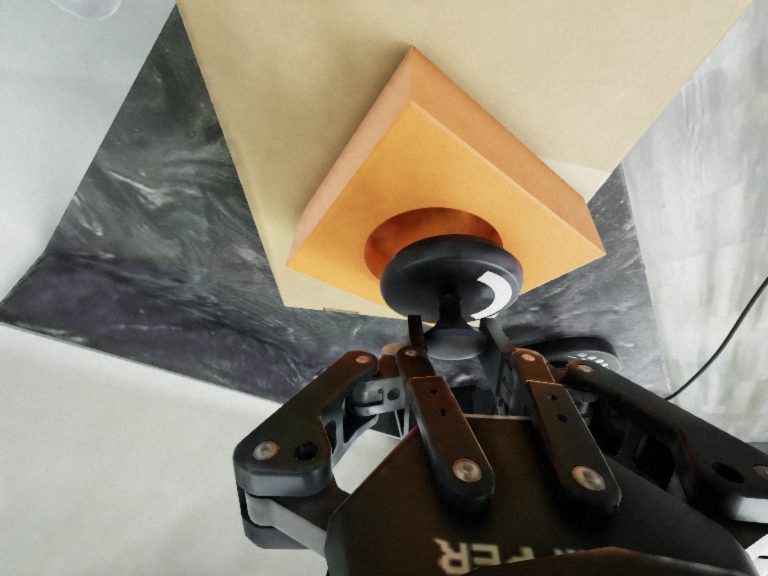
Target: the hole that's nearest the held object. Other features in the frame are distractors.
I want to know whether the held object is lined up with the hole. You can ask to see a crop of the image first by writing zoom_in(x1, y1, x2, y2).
zoom_in(360, 140, 660, 440)
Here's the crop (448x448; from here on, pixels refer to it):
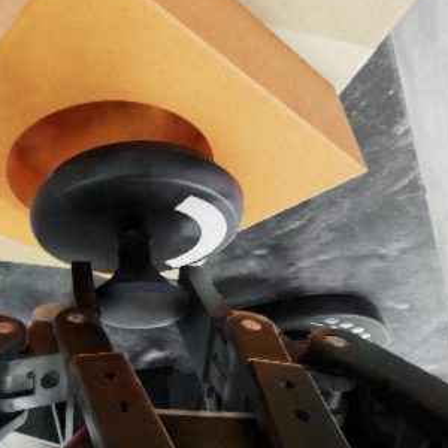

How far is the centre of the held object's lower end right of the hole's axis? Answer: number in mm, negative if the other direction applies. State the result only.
8.9

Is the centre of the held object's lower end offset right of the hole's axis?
yes

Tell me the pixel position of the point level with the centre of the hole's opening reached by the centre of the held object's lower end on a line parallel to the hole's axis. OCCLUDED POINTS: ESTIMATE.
[130, 183]

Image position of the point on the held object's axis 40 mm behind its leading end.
[137, 299]

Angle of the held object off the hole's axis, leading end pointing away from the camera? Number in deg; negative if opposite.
-3

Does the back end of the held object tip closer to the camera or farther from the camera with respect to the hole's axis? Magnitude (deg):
farther, 3°

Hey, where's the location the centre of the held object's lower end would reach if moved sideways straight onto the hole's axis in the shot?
[106, 192]

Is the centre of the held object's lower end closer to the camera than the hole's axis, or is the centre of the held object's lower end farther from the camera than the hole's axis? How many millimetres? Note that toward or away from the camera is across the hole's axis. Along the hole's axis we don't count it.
farther, 4.4 mm

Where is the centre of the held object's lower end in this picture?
[131, 198]

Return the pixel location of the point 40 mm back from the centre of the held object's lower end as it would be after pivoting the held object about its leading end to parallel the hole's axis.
[136, 296]

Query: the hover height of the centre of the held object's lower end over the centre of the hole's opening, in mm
6.9 mm

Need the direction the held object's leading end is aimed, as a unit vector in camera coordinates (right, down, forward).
[0.05, -0.86, 0.50]

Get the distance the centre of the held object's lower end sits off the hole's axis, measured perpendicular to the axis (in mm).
9.9 mm
